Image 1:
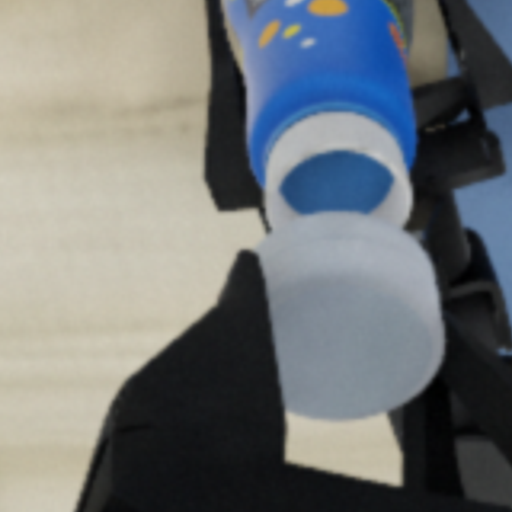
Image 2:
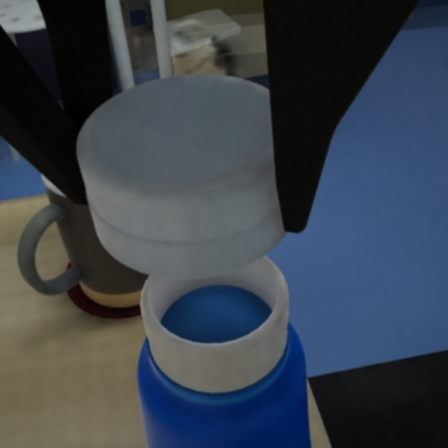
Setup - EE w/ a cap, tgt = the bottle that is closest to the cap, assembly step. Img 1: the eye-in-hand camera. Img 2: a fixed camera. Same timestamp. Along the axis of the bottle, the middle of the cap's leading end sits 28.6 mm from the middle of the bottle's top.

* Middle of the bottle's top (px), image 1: x=338, y=206
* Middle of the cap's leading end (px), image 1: x=337, y=289
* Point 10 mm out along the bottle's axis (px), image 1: x=341, y=230
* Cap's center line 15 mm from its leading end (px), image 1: x=340, y=338
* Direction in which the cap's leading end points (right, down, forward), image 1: [-0.11, -0.50, 0.86]
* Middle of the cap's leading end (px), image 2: x=195, y=205
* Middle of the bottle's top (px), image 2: x=213, y=289
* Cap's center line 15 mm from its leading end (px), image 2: x=187, y=145
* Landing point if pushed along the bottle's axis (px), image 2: x=205, y=298
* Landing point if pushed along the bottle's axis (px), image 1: x=330, y=214
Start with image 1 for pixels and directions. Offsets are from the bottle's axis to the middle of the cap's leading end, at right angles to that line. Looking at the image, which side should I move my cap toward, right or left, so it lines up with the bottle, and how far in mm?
Right, 2 mm
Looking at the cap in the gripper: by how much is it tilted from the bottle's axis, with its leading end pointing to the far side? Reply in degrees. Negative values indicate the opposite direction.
-1
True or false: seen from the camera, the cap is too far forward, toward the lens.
False
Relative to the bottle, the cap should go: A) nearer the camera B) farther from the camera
A
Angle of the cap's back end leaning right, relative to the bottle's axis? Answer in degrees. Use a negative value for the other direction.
-1
